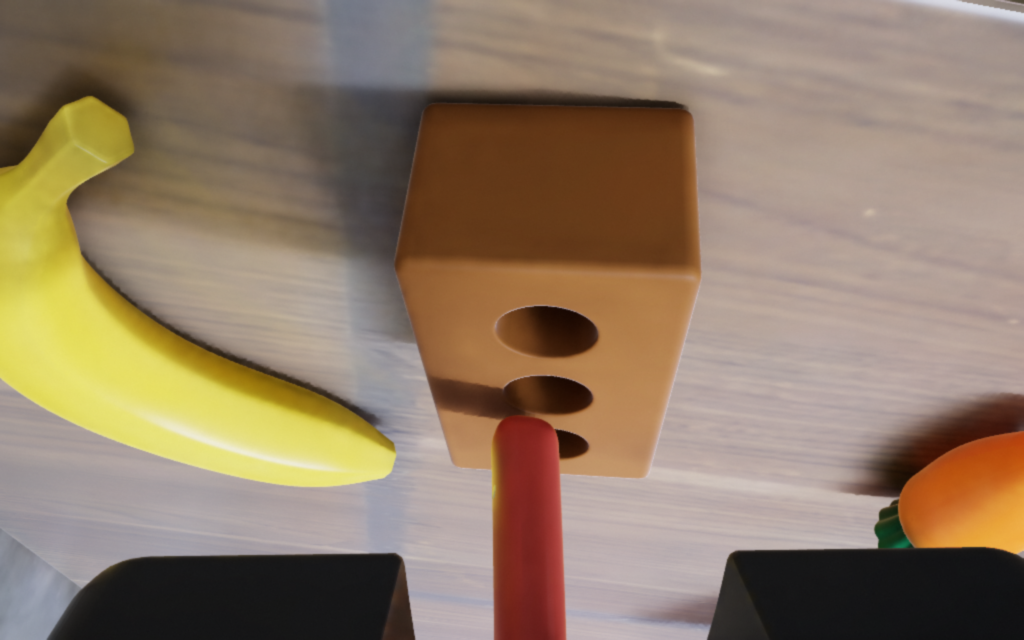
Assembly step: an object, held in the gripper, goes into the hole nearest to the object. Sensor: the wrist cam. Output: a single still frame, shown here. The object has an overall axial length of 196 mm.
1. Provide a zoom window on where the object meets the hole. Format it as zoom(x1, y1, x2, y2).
zoom(290, 210, 720, 640)
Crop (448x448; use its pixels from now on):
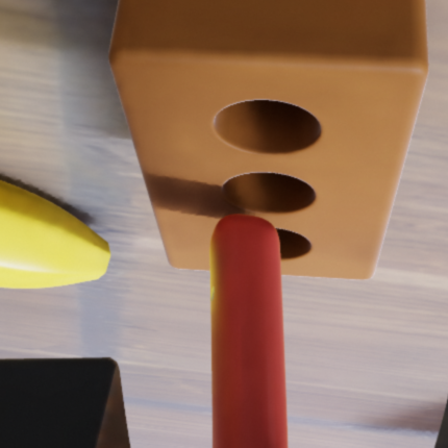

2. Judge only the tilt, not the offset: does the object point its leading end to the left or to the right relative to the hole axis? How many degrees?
1° left

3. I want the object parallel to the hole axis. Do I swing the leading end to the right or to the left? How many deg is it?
1° right

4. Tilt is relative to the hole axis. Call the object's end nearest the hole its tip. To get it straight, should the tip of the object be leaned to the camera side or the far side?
Lean it 10° to the camera side.

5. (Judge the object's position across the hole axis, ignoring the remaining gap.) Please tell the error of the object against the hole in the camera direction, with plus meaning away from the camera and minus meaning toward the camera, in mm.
+6.9 mm

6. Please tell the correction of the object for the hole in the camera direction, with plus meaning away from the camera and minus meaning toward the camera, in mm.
-6.9 mm

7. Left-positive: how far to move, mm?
-4.8 mm

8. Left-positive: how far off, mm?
4.8 mm

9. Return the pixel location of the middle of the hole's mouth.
(268, 194)

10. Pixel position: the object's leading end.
(244, 223)

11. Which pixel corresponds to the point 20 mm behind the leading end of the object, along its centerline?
(238, 305)

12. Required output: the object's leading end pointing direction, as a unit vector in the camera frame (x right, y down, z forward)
[0.06, -0.75, 0.66]

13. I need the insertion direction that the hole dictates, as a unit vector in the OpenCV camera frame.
[0.08, -0.85, 0.52]

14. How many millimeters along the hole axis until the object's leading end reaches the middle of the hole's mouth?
4.2 mm

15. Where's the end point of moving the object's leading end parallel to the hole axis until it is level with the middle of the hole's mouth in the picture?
(245, 206)
